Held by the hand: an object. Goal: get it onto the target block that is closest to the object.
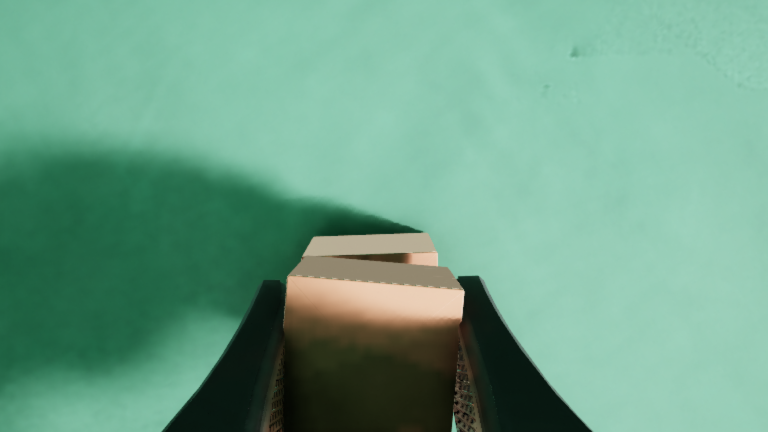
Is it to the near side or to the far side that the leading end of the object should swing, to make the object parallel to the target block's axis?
Near side

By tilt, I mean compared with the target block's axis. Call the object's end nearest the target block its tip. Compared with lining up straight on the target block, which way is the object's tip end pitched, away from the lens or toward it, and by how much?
Away from the lens, 4°

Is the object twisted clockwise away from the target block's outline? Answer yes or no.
Yes

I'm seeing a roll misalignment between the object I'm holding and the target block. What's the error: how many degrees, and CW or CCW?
7° CW

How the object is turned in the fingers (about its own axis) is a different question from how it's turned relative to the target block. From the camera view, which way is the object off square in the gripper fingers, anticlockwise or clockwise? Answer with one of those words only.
clockwise

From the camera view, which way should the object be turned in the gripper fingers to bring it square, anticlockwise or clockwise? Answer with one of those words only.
anticlockwise

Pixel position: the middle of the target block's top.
(371, 318)

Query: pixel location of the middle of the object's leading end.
(371, 329)

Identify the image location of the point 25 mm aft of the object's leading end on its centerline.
(369, 360)

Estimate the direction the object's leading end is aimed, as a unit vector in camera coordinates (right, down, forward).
[0.00, -0.06, 1.00]

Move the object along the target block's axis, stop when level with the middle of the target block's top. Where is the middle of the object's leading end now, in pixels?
(371, 318)
